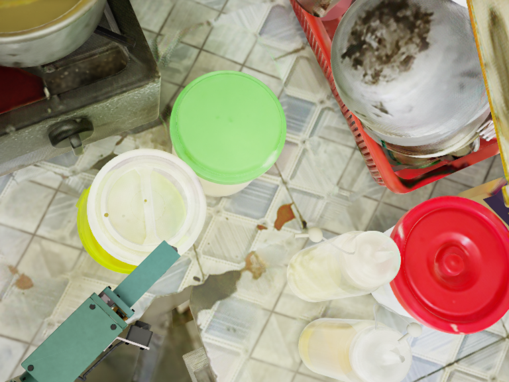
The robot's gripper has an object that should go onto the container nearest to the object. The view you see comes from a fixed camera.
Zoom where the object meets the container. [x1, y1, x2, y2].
[40, 110, 290, 360]
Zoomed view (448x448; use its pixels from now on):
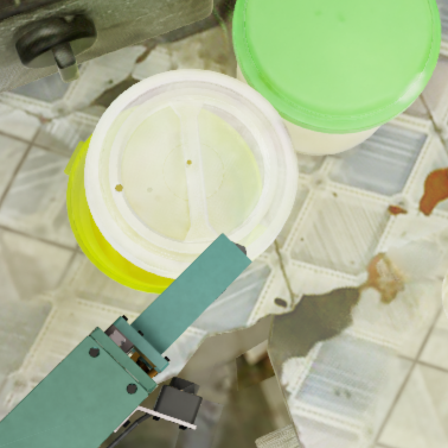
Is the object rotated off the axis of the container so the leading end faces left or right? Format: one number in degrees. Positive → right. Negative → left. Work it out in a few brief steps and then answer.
Leading end at [191, 176]
20 mm back along its center line: [194, 168]
If it were straight, that would be at [191, 171]
The difference has a component of 2.8 px right
At about 1.7 px/mm, that's 2.8 / 1.7 = 1.6 mm
Its upper end leans asin(1.6 / 20) = 5° that way, so its leading end points left
So: -5
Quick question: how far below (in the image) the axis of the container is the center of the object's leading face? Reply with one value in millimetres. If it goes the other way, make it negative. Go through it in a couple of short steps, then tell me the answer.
Leading end at [191, 176], container at [165, 195]
Gap along the axis ≈ 26.5 mm
Pushed straight on, it lands at [192, 182]
Its miss has a component of 13.2 px up in the image
Scale that way ≈ 1.56 px/mm
Offset = 13.2 / 1.56 = 8.5 mm
So: -8.5
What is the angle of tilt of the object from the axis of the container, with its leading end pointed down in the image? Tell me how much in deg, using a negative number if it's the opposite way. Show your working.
Leading end at [191, 176]
20 mm back along its center line: [194, 168]
If it were straight, that would be at [191, 171]
The difference has a component of 2.2 px up in the image
At about 1.66 px/mm, that's 2.2 / 1.66 = 1.3 mm
Its upper end leans asin(1.3 / 20) = 4° that way, so its leading end points down in the image
So: 4
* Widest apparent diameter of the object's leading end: 211 px
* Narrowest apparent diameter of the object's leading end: 203 px
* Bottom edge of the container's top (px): [162, 292]
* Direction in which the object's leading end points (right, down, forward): [-0.24, 0.24, 0.94]
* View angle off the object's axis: 13 degrees
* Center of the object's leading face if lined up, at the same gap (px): [164, 189]
